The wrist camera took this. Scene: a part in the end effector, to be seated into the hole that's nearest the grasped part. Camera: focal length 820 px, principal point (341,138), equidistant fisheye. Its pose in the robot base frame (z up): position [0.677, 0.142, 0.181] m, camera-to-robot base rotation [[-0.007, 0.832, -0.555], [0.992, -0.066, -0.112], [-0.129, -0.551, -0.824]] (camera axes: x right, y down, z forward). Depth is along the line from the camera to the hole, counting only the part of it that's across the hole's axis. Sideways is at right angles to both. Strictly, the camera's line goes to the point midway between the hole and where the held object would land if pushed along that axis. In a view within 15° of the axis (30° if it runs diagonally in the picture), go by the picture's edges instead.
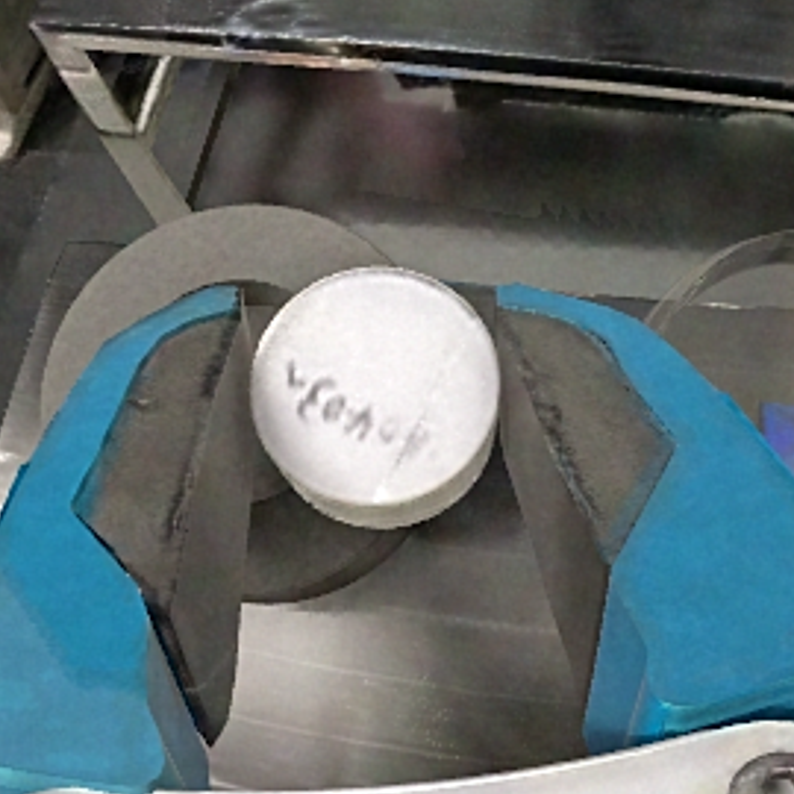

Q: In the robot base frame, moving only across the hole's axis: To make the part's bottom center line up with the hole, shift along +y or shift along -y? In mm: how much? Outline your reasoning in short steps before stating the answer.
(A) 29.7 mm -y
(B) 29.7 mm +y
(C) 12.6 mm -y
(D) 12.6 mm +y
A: Move right ≈ -20.8 mm, along [-0.55, 0.84, 0.00]
Move farther from the camera ≈ 22.3 mm, along [-0.84, -0.55, 0.00]
y: -20.8 × 0.84 + 22.3 × -0.55 = -29.7 mm
Final answer: A

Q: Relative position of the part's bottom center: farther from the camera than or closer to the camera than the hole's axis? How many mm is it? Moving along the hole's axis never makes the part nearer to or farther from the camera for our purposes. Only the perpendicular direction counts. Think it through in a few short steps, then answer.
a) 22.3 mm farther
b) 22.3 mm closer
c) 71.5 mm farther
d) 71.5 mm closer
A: Bottom at (382,415), hole at (229,388)
Gap along the axis ≈ 4.7 mm
Pushed straight in, it lands at (384,421)
Its miss has a component of 112.3 px closer to the camera
Scale that way ≈ 5.04 px/mm
Offset = 112.3 / 5.04 = 22.3 mm
Final answer: b

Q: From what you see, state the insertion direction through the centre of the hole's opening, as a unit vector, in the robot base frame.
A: [0.00, 0.00, -1.00]

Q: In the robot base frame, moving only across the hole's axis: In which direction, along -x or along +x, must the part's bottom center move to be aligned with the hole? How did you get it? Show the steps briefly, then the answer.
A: Move right ≈ -20.8 mm, along [-0.55, 0.84, 0.00]
Move farther from the camera ≈ 22.3 mm, along [-0.84, -0.55, 0.00]
x: -20.8 × -0.55 + 22.3 × -0.84 = -7.3 mm
Final answer: -x

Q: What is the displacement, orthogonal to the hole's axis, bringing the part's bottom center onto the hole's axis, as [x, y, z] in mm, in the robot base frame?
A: [-7.2, -29.6, 0.0]

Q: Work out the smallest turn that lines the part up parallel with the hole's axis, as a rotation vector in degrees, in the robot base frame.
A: [1, -1, 0]

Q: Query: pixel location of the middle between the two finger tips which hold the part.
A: (376,343)

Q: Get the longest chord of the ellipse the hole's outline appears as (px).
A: 235

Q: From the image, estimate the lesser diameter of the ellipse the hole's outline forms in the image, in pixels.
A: 218

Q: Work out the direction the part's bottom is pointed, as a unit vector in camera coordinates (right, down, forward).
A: [0.11, 0.53, 0.84]

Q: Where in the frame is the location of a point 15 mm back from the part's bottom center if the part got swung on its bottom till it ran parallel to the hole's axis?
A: (375,393)

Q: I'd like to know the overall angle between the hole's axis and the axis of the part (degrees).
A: 2
